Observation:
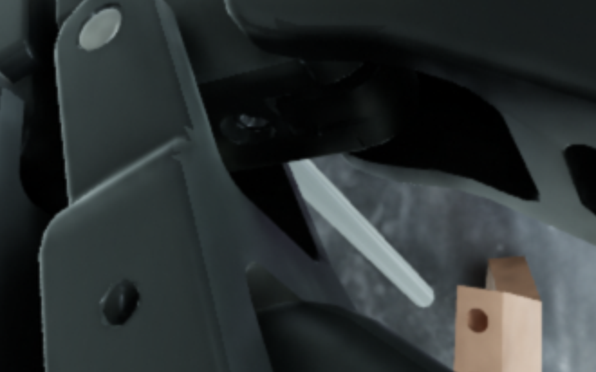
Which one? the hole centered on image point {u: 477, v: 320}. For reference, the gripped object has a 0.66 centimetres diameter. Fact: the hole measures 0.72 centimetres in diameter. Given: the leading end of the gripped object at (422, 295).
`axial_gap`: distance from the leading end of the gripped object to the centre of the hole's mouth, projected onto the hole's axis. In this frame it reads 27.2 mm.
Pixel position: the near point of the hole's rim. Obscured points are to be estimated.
(488, 322)

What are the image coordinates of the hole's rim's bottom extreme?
(476, 332)

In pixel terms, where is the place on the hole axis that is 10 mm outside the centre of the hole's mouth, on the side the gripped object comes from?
(464, 318)

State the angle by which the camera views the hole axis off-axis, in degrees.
22°

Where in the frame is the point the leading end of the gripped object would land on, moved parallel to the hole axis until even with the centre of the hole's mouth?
(459, 303)

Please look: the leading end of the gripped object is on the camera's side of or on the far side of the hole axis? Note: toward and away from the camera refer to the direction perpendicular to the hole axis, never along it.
far side

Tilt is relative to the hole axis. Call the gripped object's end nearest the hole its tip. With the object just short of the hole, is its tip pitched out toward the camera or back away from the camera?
Back away from the camera

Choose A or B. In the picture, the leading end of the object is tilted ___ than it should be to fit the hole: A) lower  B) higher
A
